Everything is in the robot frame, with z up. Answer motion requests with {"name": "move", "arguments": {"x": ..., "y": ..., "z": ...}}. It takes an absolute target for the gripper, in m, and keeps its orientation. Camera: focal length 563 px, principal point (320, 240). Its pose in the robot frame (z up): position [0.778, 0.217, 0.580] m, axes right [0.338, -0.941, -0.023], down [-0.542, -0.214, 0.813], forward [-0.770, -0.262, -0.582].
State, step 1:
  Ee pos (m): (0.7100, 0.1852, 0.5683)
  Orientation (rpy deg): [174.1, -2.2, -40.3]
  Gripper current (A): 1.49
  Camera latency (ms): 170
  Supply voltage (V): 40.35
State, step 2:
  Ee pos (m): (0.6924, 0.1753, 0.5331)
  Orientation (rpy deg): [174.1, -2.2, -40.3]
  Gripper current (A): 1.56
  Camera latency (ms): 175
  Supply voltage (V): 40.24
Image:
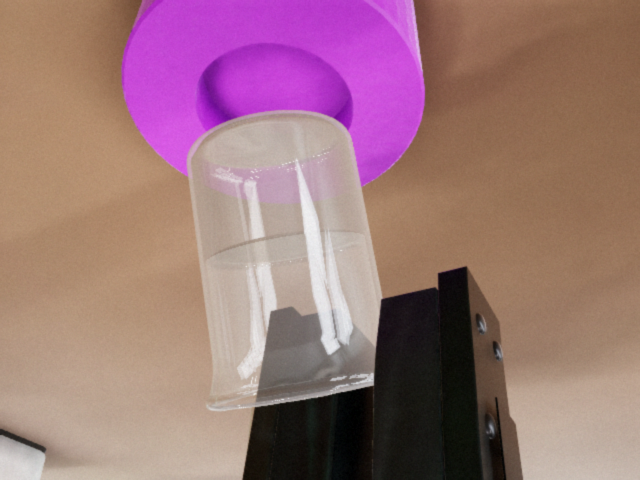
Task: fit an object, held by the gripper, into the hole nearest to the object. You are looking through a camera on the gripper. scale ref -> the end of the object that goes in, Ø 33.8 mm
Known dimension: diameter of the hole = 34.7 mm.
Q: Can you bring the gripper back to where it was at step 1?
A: {"name": "move", "arguments": {"x": 0.7100, "y": 0.1852, "z": 0.5683}}
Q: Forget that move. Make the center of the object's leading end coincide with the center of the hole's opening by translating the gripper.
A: {"name": "move", "arguments": {"x": 0.6905, "y": 0.1742, "z": 0.5220}}
